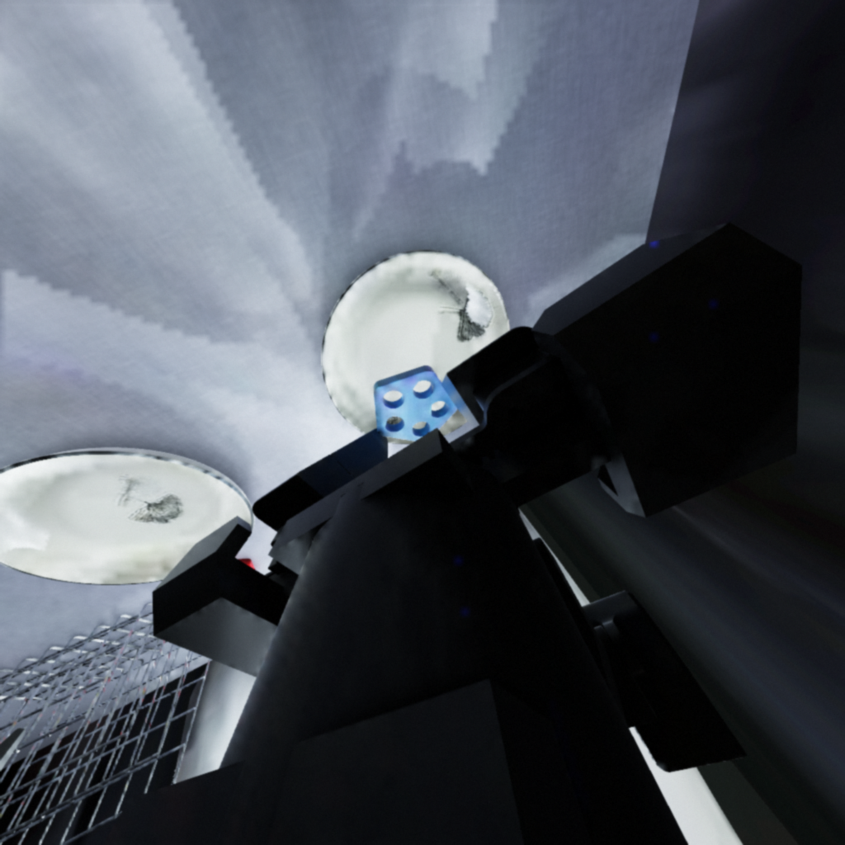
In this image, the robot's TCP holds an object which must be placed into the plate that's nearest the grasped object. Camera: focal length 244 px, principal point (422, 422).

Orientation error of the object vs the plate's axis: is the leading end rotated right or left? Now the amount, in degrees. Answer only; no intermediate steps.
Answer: Right, 8 degrees
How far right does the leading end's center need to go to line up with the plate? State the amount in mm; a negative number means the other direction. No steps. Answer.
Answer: 34.4
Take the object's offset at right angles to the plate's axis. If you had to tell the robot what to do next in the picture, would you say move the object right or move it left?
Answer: I'd say move it right.
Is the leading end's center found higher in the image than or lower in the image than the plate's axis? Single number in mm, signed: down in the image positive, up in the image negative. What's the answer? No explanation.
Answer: -8.0
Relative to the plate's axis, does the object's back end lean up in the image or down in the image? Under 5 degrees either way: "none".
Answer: none
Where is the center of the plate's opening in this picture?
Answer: (425, 367)
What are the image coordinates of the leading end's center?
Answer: (412, 404)
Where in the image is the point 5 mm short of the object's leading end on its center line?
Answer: (413, 408)
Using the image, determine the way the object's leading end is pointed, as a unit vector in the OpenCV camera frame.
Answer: [-0.18, -0.60, 0.78]
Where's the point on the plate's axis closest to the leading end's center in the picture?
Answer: (459, 406)
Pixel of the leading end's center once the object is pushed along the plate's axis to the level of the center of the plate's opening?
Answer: (388, 364)
